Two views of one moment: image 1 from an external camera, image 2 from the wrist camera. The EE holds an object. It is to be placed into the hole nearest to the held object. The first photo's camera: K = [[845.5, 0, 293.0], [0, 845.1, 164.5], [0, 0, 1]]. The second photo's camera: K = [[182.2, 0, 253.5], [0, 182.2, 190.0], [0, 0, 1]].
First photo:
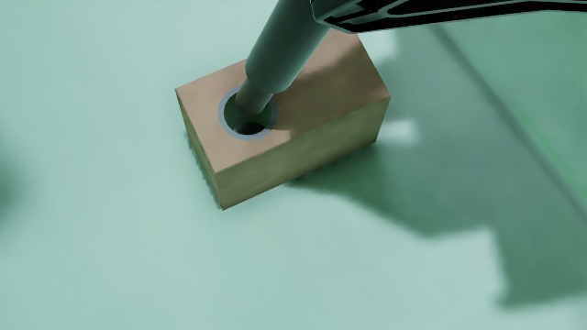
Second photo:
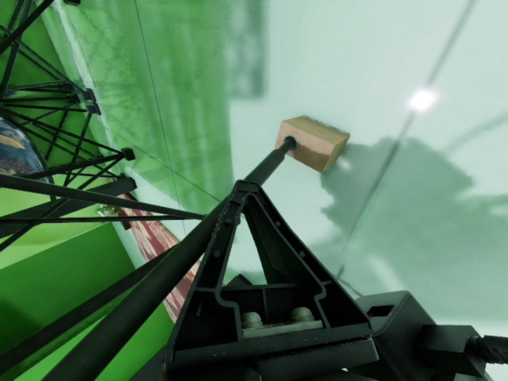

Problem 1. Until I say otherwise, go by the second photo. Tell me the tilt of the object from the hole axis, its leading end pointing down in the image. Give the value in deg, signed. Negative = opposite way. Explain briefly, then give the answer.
Leading end at (289, 143)
50 mm back along its center line: (261, 173)
If it were straight, that would be at (251, 159)
The difference has a component of 16.7 px down in the image
At about 1.45 px/mm, that's 16.7 / 1.45 = 11.5 mm
Its tail end leans asin(11.5 / 50) = 13° that way, so its leading end points up in the image
=> -13
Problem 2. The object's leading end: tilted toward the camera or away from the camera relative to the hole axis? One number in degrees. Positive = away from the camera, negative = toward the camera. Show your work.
Leading end at (289, 143)
50 mm back along its center line: (261, 173)
If it were straight, that would be at (251, 159)
The difference has a component of 2.0 px toward the camera
At about 1.02 px/mm, that's 2.0 / 1.02 = 2.0 mm
Its tail end leans asin(2.0 / 50) = 2° that way, so its leading end points away from the camera
=> 2
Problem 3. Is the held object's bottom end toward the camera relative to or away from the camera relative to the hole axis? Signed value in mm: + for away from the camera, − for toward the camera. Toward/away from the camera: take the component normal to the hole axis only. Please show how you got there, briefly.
The second photo: leading end at (289, 143), hole at (290, 143)
The first photo: leading end at (249, 102), hole at (247, 112)
Let g be the gap along the axis, d the offset away from the second photo's camera, and s the offset downward in the second photo
s ≈ -0.1 mm
In the second photo it looks 0.5 mm out along the axis: 0.55 g + 0.84 d = 0.5
In the first photo it looks 2.6 mm out along the axis: 0.37 g - 0.84 d - 0.4 s = 2.6
Solving: g = 3.3 mm, d = -1.6 mm
=> -1.6
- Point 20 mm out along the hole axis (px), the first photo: (245, 81)
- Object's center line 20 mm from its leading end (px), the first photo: (266, 74)
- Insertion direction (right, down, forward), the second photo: [0.65, -0.39, 0.65]
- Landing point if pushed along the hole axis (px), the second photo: (291, 142)
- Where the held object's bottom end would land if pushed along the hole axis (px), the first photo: (249, 106)
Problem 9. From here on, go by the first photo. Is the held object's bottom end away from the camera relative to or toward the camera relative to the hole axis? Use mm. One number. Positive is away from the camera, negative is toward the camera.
1.5
